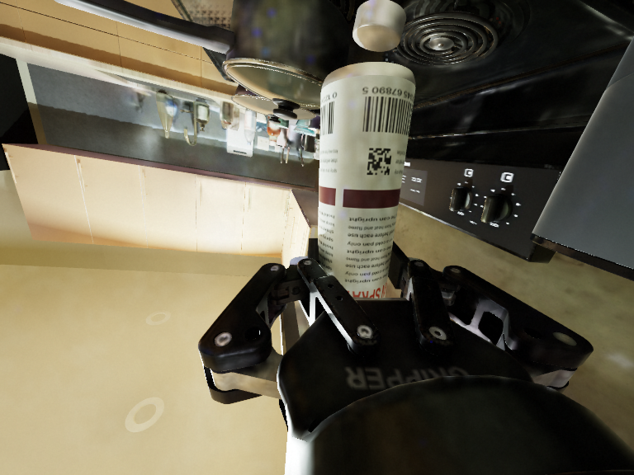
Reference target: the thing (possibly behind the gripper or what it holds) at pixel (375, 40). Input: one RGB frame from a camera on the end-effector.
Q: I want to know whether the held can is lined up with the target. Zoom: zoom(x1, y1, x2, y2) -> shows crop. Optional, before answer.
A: zoom(240, 0, 500, 260)
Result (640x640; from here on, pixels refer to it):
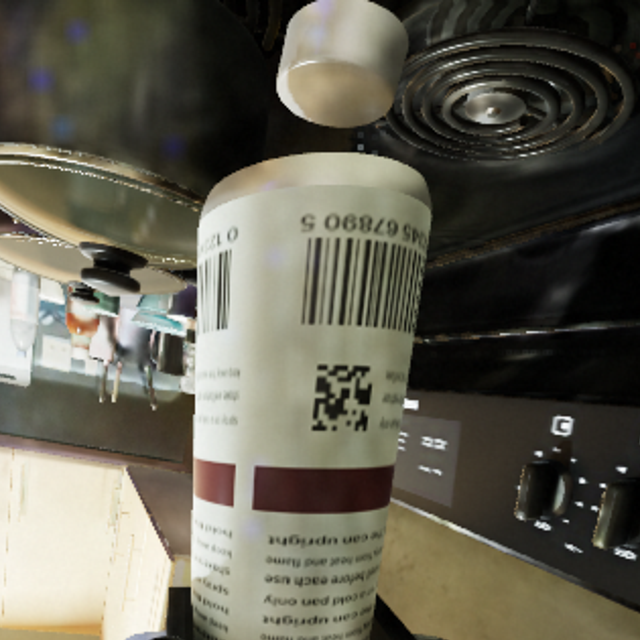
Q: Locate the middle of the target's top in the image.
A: [333, 98]
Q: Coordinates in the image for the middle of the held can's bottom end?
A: [312, 200]
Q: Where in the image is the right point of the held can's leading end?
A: [425, 196]
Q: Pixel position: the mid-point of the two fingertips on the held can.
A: [267, 608]
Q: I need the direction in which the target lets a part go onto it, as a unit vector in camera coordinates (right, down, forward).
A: [0.19, -0.92, -0.35]
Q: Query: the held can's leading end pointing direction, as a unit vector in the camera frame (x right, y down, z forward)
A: [0.02, -0.94, -0.33]
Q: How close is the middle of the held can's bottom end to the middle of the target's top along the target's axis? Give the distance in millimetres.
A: 19 mm
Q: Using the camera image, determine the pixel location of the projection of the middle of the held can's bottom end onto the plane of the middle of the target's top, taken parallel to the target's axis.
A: [335, 98]
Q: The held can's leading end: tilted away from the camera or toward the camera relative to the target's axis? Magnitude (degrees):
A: 0.6° away
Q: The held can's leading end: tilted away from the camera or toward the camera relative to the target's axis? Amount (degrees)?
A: 0.6° away
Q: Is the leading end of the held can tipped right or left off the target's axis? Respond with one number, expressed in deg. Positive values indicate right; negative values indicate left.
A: -9.9
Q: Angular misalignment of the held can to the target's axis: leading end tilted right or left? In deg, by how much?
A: 9.9° left
